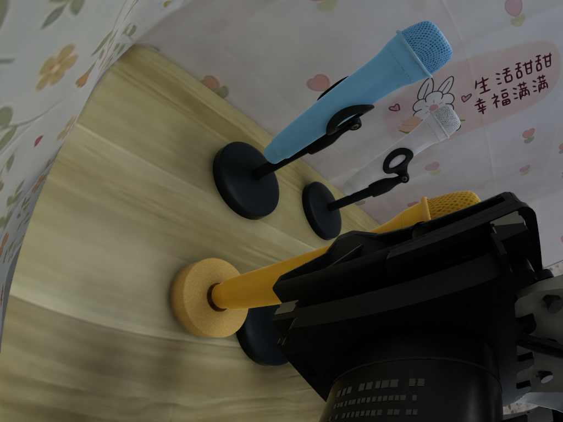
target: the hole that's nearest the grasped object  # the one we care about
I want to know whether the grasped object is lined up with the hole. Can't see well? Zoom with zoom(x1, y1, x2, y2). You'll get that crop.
zoom(180, 240, 290, 350)
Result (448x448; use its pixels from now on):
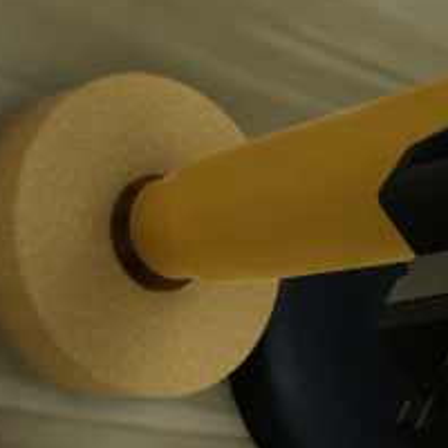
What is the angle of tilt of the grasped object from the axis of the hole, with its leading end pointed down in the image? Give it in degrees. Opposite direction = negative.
1
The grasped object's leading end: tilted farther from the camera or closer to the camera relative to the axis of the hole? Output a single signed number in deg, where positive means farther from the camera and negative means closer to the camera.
0
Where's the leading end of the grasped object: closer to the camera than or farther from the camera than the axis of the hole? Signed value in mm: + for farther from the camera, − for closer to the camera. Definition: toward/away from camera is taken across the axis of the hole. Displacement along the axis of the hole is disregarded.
2
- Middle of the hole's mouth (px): (159, 233)
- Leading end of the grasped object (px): (169, 229)
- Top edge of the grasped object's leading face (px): (159, 179)
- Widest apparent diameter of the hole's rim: 119 px
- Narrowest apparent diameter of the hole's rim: 95 px
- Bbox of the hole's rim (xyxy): [110, 174, 206, 292]
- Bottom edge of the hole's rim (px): (171, 291)
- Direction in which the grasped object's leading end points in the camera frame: [-0.75, 0.34, 0.57]
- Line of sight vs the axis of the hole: 37°
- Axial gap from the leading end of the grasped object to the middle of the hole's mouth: 2 mm
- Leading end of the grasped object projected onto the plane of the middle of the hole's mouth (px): (164, 229)
